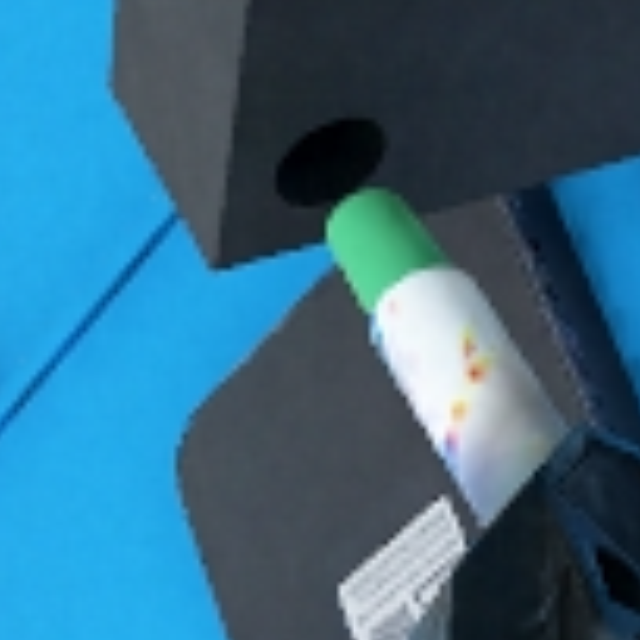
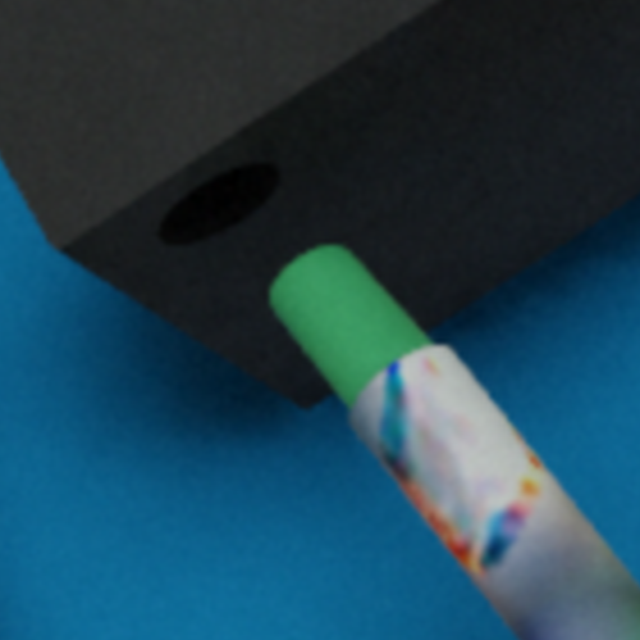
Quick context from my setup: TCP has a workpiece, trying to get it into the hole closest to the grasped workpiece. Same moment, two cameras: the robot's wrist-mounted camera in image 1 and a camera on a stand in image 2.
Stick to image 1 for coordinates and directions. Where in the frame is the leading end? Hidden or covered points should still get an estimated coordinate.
[362, 217]

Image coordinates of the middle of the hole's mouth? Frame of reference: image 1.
[330, 162]

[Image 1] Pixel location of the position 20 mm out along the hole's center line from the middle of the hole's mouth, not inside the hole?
[434, 331]

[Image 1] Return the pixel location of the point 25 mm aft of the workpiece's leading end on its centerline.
[488, 423]

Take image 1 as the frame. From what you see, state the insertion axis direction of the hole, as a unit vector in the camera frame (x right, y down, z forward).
[-0.46, -0.73, 0.50]

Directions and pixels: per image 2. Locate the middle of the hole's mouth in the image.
[219, 204]

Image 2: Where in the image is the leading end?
[304, 271]

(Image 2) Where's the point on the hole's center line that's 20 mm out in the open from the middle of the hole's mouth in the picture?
[346, 417]

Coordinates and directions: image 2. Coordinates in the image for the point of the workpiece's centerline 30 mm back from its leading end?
[536, 570]

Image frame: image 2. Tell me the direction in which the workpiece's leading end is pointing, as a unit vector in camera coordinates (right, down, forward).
[-0.59, -0.73, 0.36]

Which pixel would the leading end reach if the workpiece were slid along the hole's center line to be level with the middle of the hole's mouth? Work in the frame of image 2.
[247, 176]

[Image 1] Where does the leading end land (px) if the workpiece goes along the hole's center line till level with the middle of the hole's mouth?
[317, 141]

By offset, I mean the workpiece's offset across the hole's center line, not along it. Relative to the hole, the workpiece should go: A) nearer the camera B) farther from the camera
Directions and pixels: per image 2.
B

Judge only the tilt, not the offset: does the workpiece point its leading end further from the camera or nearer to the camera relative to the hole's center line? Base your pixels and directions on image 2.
Further

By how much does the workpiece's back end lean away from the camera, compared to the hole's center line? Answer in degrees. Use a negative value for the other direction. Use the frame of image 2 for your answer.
-4

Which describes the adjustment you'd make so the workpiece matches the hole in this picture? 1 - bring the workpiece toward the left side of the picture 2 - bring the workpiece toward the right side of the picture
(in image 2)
1

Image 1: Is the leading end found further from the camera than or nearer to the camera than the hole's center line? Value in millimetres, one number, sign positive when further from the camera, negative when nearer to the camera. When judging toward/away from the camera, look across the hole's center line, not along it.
-4
